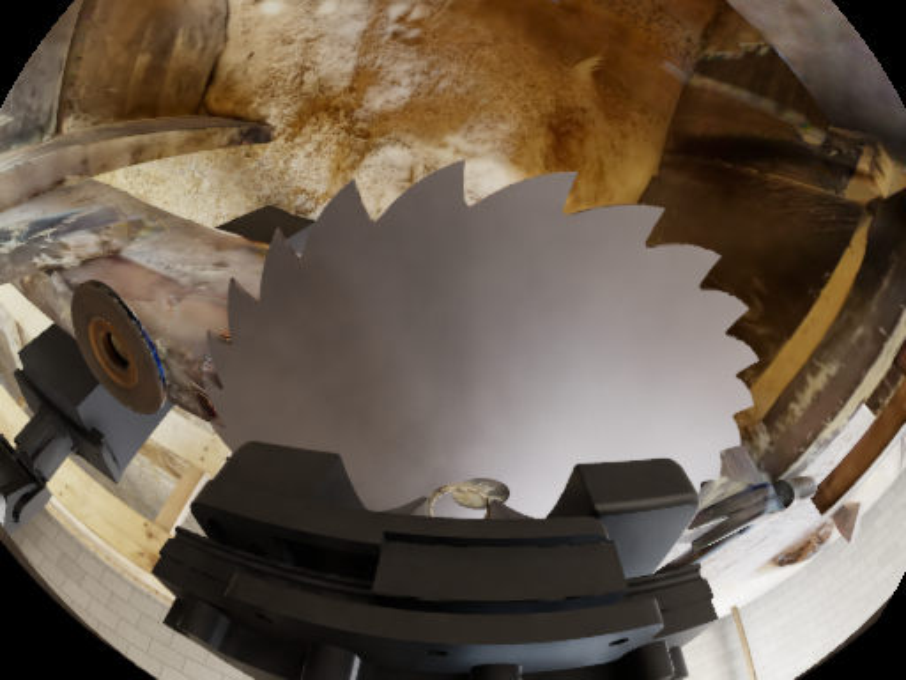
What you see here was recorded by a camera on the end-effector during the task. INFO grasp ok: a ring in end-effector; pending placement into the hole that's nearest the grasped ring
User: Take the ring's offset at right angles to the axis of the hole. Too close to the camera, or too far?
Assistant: Too close.
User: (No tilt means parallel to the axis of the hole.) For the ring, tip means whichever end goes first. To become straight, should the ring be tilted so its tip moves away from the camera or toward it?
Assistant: It should be tilted so its tip moves toward the camera.
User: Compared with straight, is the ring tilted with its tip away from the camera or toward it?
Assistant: It's tilted with its tip away from the camera.
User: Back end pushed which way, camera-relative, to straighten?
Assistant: Away from the camera.
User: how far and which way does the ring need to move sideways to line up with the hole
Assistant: 10 mm right
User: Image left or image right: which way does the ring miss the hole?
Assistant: Image left
